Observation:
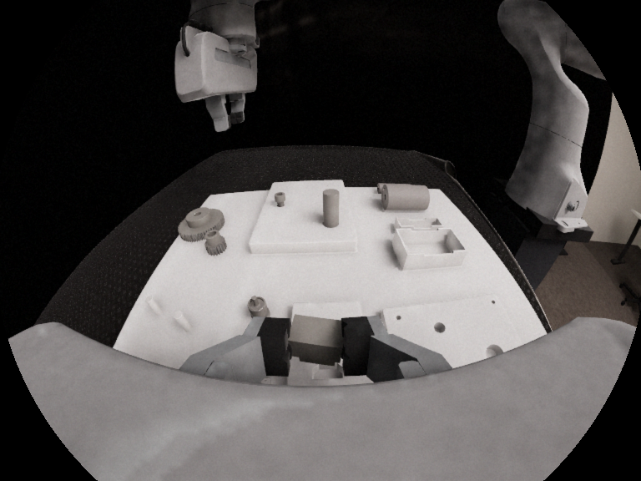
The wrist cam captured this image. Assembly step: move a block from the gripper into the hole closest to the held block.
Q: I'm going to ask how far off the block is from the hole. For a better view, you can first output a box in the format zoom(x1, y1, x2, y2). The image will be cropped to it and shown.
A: zoom(270, 320, 370, 420)
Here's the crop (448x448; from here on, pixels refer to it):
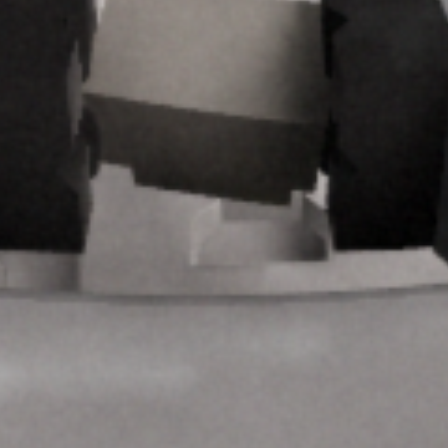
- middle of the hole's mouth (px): [262, 228]
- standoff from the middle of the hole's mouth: 3.11 cm
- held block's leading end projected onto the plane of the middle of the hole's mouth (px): [226, 250]
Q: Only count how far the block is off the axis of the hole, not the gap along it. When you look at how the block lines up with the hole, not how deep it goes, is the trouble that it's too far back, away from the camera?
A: No
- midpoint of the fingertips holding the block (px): [208, 52]
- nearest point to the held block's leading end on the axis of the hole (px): [263, 136]
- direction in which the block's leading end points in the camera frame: [0.01, 0.79, 0.61]
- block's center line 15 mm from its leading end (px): [215, 103]
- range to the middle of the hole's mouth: 14.2 cm
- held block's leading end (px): [218, 163]
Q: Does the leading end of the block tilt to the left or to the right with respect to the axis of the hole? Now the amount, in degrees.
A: 1° left
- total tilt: 1°
